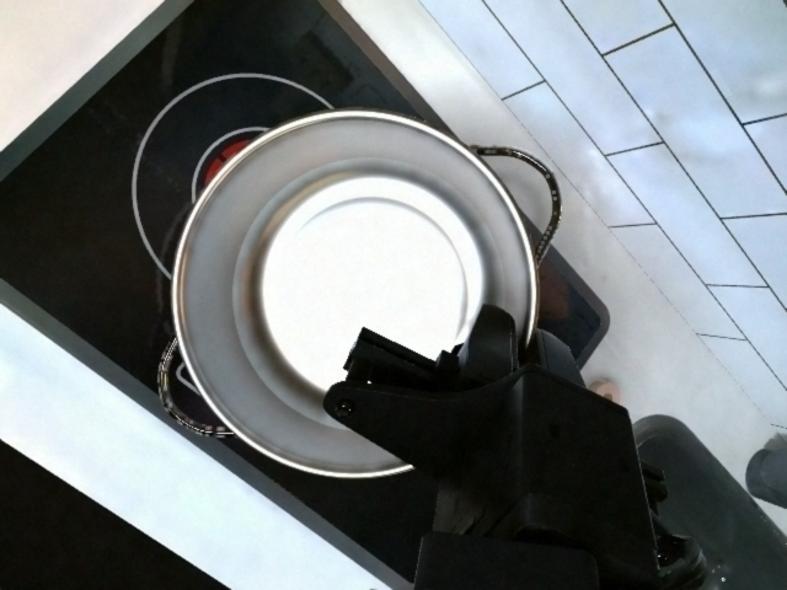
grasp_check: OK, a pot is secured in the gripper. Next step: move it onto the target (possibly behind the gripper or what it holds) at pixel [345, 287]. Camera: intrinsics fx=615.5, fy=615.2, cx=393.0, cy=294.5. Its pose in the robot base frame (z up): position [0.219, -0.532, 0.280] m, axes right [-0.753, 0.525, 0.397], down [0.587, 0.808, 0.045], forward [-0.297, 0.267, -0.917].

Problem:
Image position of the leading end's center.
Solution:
(369, 294)

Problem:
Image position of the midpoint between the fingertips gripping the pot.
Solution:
(508, 339)

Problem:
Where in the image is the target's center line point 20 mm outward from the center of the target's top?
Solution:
(360, 289)

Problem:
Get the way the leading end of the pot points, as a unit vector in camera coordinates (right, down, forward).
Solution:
[0.08, 0.01, 1.00]

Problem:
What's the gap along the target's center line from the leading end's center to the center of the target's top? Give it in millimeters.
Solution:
40.9 mm

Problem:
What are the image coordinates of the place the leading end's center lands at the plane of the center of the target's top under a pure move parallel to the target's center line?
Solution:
(338, 290)

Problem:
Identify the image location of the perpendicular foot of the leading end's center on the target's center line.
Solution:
(377, 290)

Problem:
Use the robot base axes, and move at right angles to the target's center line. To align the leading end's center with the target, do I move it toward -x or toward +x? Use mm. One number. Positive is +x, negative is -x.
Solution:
-3.9

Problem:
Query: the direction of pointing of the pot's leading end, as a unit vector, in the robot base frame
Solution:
[-0.35, 0.32, -0.88]

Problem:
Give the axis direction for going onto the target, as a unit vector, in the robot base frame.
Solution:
[0.00, 0.00, -1.00]

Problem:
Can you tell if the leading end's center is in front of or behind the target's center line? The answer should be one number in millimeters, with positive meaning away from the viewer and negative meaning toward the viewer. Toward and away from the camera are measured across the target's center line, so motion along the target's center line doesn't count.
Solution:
-3.5

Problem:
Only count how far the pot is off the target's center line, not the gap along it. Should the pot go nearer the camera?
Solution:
No

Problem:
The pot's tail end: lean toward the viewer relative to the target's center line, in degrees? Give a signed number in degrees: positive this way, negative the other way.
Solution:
28

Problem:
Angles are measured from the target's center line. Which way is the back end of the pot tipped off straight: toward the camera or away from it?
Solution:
The back end is tipped toward the camera.
